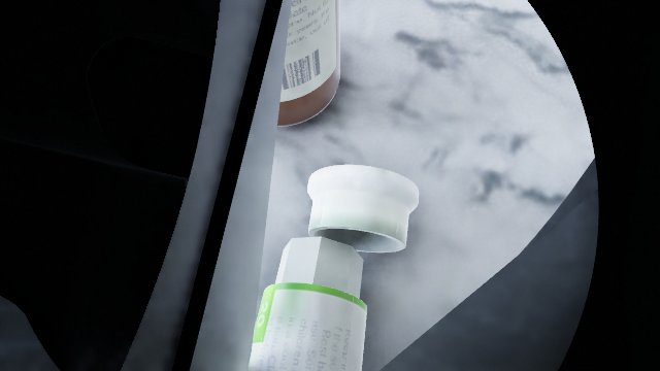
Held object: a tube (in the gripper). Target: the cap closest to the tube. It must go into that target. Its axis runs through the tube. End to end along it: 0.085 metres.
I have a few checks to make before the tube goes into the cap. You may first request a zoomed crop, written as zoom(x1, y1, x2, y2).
zoom(210, 141, 440, 371)
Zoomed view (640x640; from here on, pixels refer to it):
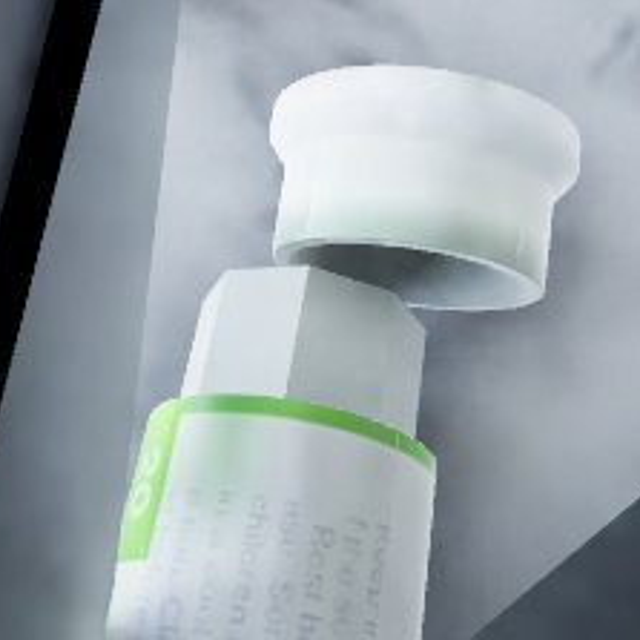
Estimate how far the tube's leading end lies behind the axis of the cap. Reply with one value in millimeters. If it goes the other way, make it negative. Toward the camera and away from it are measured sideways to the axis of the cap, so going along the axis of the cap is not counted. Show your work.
Leading end at [313, 315], cap at [406, 278]
Gap along the axis ≈ 5.0 mm
Pushed straight in, it lands at [321, 269]
Its miss has a component of 4.6 px away from the viewer
Scale that way ≈ 2.11 px/mm
Offset = 4.6 / 2.11 = 2.2 mm
Answer: 2.2
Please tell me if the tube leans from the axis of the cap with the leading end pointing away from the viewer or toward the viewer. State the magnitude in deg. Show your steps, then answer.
If it were straight, the tube would be seen about 80° from end-on
It's seen about 67° from end-on
Its rear end leans 80 - 67 = 13° toward the viewer, so its leading end points away from the viewer
Answer: 13 degrees away
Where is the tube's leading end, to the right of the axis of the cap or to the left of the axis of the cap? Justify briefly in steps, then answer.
Leading end at [313, 315], cap at [406, 278]
Gap along the axis ≈ 5.0 mm
Pushed straight in, it lands at [321, 269]
Its miss has a component of 85.2 px to the left
Scale that way ≈ 9.34 px/mm
Offset = 85.2 / 9.34 = 9.1 mm
Answer: left
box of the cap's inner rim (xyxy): [289, 243, 526, 307]
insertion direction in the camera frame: [0.15, -0.92, 0.36]
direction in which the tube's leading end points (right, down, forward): [0.15, -0.82, 0.55]
